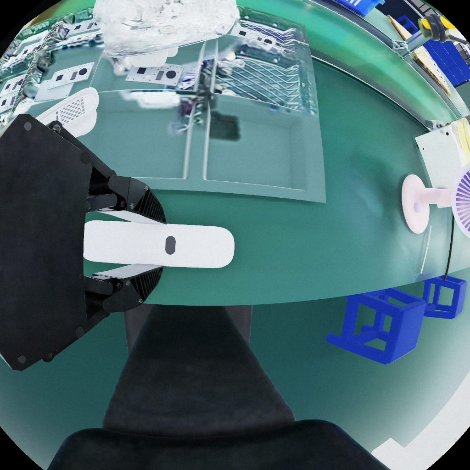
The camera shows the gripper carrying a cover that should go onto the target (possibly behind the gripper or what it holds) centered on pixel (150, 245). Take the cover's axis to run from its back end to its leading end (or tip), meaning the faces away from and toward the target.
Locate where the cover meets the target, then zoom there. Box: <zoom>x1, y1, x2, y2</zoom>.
<zoom>0, 150, 250, 400</zoom>
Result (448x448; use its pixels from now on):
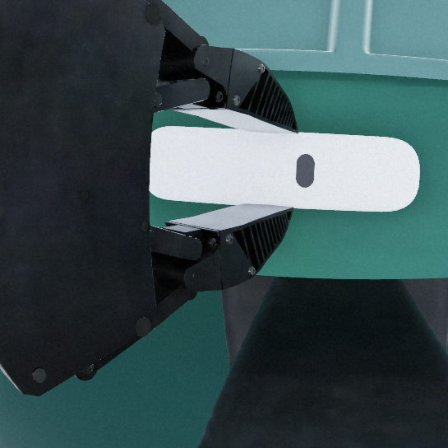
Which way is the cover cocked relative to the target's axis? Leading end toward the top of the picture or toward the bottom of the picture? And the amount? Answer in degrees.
1 deg down
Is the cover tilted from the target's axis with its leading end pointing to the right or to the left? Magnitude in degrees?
1 deg right
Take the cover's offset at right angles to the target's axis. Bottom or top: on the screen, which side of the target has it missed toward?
top
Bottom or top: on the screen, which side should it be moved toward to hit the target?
bottom
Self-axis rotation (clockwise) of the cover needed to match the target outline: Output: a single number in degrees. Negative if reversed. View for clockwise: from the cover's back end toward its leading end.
0
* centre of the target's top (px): x=268, y=172
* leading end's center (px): x=272, y=168
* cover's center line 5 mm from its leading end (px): x=270, y=168
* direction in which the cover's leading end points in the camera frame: [-0.21, 0.03, 0.98]
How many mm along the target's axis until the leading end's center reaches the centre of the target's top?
Hard to tell when looking along the axis: about 0 to 7 mm. A look from the side would settle it.
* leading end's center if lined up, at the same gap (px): x=268, y=172
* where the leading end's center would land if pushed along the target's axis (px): x=272, y=168
